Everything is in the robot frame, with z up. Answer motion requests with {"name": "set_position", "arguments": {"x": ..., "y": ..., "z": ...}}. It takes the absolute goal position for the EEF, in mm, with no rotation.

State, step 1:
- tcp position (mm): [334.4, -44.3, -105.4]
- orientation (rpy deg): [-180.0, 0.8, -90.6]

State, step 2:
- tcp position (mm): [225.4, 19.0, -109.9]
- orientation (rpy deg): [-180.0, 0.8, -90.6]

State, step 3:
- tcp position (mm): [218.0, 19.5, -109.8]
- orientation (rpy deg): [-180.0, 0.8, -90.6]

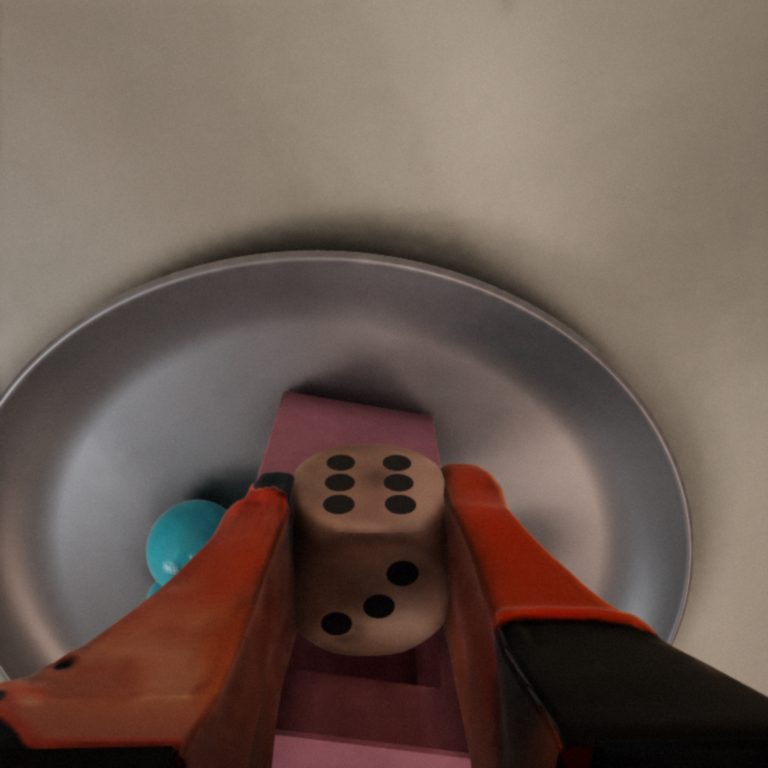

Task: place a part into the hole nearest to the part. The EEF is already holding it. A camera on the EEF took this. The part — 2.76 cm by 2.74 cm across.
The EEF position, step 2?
[225.4, 19.0, -109.9]
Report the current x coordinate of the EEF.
218.0
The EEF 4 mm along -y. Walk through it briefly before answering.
Now at [218.0, 19.5, -109.8]
Move by [0.0, -4.0, 0.0]
x: 218.0 + 0.0 = 218.0
y: 19.5 - 4.0 = 15.5
z: -109.8 + 0.0 = -109.8
Answer: {"name": "set_position", "arguments": {"x": 218.0, "y": 15.5, "z": -109.8}}
